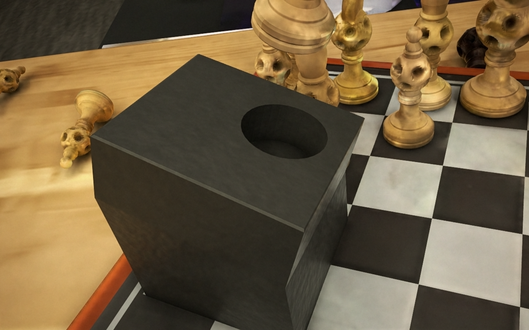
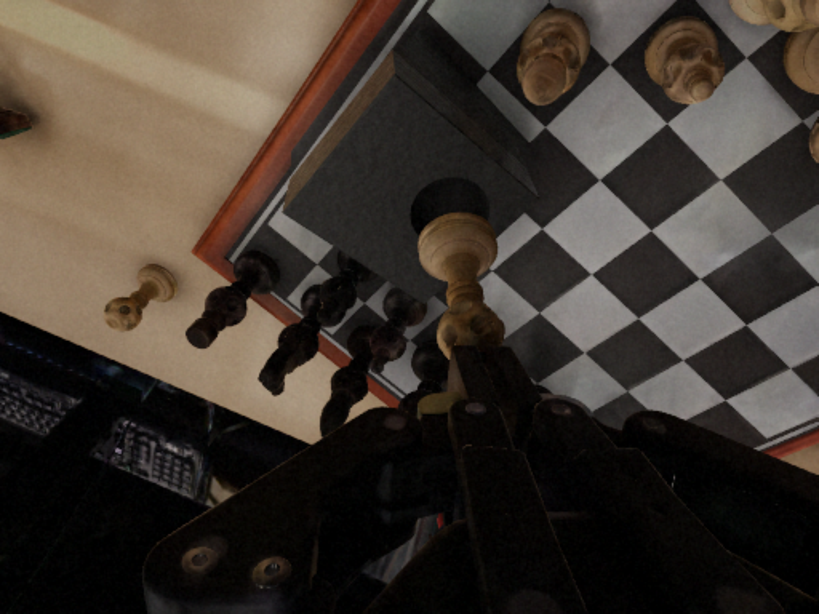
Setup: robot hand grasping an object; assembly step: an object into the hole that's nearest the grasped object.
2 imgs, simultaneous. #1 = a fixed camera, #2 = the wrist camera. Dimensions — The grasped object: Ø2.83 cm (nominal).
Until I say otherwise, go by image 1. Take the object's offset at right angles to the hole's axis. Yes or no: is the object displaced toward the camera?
No
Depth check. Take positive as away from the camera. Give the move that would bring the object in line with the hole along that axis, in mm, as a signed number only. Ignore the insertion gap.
-8.2
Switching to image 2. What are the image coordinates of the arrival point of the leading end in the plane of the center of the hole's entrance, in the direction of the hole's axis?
(446, 192)
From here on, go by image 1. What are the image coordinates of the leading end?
(290, 30)
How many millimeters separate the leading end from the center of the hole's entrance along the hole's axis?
36.5 mm
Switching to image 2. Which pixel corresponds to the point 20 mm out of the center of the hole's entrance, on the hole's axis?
(455, 239)
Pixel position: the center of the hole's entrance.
(450, 213)
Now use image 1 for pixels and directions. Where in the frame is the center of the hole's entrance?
(284, 129)
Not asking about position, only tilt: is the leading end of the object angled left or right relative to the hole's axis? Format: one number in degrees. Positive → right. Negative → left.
-3
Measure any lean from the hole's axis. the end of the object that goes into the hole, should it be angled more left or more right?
right
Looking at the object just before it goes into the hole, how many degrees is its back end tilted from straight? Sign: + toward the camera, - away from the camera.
+8°
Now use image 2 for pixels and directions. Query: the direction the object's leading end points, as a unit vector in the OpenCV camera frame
[-0.04, -0.75, 0.66]
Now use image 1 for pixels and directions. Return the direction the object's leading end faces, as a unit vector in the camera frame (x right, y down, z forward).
[-0.20, 0.63, 0.75]
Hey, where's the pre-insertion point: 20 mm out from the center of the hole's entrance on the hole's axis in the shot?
(295, 85)
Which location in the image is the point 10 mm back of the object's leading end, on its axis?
(297, 5)
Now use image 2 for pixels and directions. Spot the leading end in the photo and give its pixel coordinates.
(456, 241)
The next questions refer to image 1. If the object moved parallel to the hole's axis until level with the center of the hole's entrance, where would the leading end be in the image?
(271, 114)
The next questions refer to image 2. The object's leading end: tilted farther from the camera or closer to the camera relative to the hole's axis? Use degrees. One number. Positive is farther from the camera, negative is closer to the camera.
-9
